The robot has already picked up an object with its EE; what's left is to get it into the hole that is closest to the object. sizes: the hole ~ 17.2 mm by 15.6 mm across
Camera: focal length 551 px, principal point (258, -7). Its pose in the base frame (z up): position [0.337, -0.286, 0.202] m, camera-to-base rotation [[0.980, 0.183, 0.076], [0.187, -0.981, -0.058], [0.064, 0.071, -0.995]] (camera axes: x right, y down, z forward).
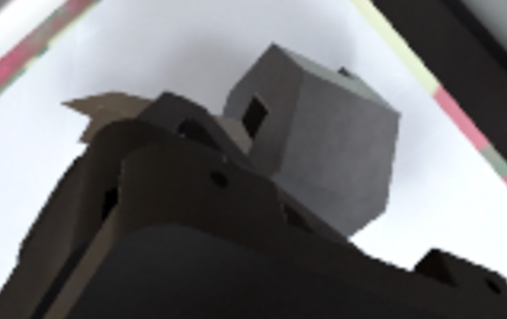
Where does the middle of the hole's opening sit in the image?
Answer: (249, 125)
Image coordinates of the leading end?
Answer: (237, 146)
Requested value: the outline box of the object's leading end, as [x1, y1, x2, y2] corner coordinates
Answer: [222, 121, 253, 172]
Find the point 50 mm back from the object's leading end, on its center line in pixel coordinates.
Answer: (91, 115)
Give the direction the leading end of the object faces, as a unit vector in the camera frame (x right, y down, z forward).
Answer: [0.76, 0.32, 0.56]
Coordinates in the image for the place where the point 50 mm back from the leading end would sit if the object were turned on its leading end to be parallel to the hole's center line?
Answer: (89, 89)
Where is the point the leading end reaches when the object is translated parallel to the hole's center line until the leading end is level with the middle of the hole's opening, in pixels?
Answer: (244, 149)
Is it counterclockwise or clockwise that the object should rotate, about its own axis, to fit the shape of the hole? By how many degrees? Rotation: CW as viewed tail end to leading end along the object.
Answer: Can't tell exactly from this view: somewhere between 13° clockwise and 26° counterclockwise. I'd look again from closer, or from another side.
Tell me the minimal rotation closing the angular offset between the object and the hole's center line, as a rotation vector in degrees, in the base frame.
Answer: [-5, -14, -2]
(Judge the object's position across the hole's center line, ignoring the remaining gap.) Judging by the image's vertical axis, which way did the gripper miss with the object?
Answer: Down
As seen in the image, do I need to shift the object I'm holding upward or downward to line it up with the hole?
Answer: upward
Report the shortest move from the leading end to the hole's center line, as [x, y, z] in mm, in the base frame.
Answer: [0.7, 6.4, -4.5]
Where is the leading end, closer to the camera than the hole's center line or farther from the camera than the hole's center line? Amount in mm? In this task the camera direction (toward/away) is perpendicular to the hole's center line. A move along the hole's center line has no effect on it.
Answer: Can't tell exactly from this view: somewhere between 6.0 mm closer and 5.0 mm farther. A closer look or another angle would help.
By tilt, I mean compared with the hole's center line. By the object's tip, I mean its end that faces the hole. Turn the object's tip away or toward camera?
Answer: toward
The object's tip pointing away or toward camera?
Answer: away
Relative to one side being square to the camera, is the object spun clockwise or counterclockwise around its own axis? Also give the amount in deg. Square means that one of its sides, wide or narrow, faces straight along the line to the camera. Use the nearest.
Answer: Can't tell exactly from this view: somewhere between 43° clockwise and 4° clockwise. I'd look again from closer, or from another side.
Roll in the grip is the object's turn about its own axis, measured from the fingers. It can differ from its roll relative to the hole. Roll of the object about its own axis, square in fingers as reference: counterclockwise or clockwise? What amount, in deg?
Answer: Hard to tell from this view: somewhere between 29° clockwise and 10° counterclockwise. A closer look or another angle would help.
